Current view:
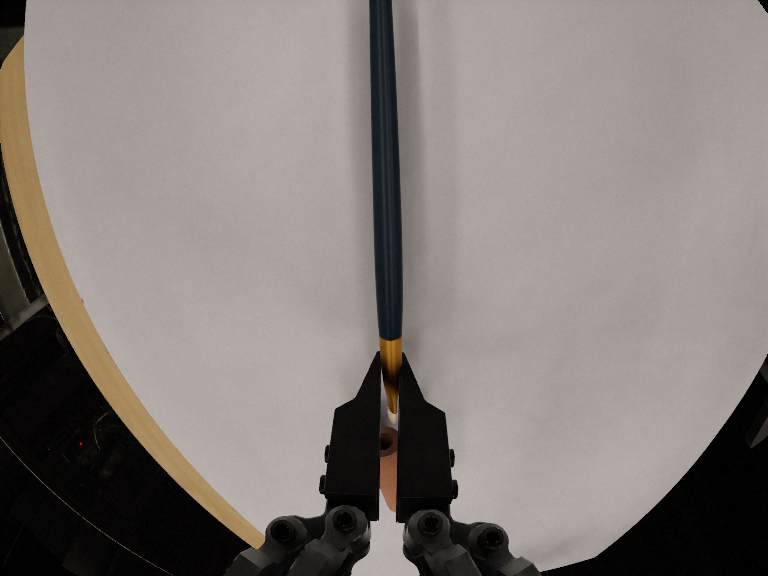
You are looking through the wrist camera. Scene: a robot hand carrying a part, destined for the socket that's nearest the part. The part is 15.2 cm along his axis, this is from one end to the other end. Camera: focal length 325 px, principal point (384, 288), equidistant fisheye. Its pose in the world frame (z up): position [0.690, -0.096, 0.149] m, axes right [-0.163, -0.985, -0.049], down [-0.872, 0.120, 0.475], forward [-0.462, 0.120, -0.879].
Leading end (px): (392, 421)
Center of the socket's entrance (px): (382, 441)
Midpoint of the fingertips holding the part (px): (392, 352)
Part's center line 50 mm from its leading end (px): (390, 318)
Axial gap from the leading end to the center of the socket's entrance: 2.5 mm
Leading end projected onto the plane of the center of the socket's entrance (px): (393, 425)
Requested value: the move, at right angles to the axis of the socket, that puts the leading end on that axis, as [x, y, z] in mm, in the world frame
[0.0, 4.1, 7.8]
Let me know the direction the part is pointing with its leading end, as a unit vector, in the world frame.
[-0.99, 0.13, 0.01]
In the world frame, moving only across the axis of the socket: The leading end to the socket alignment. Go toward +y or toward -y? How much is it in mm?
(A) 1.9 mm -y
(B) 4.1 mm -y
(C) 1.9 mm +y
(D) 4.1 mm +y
D
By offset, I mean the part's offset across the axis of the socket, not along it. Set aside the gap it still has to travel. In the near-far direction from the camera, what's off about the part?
It's too far from the camera.
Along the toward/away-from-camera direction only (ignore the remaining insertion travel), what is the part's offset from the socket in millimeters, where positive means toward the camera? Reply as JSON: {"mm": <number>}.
{"mm": -6.6}
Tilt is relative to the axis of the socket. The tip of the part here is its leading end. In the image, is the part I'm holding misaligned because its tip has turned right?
No
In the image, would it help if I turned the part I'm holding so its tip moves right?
Yes
